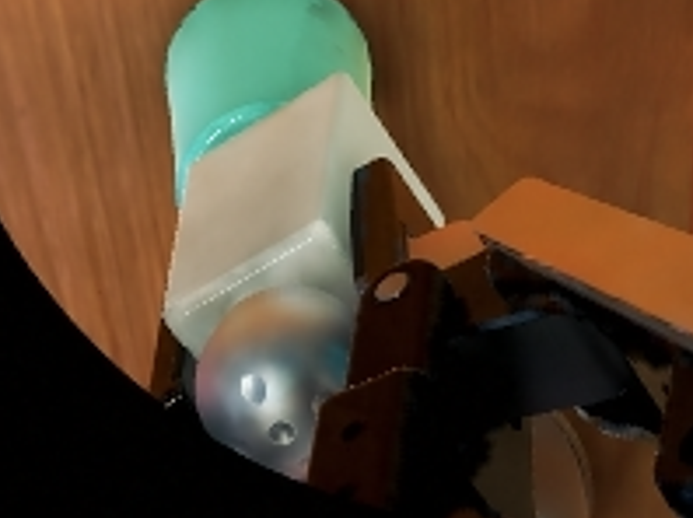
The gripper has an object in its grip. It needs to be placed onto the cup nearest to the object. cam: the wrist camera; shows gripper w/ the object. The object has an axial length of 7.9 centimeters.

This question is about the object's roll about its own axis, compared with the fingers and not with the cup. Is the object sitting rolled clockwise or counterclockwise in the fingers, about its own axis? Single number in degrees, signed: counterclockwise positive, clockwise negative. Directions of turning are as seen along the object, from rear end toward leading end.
1
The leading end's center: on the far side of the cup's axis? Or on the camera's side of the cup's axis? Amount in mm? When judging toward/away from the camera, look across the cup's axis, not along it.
3.0 mm to the camera's side
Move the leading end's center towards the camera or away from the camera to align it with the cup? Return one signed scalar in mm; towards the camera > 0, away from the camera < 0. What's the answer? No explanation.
-3.0
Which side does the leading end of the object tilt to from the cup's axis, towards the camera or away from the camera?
away
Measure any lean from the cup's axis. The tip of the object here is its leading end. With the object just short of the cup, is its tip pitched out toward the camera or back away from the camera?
Back away from the camera
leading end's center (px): [316, 192]
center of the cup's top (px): [278, 198]
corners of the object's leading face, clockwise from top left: [184, 164], [344, 66], [447, 219], [291, 307]
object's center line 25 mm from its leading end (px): [308, 250]
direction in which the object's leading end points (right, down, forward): [0.06, -0.41, 0.91]
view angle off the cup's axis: 26°
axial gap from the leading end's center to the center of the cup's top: 5.2 mm
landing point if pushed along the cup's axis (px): [314, 180]
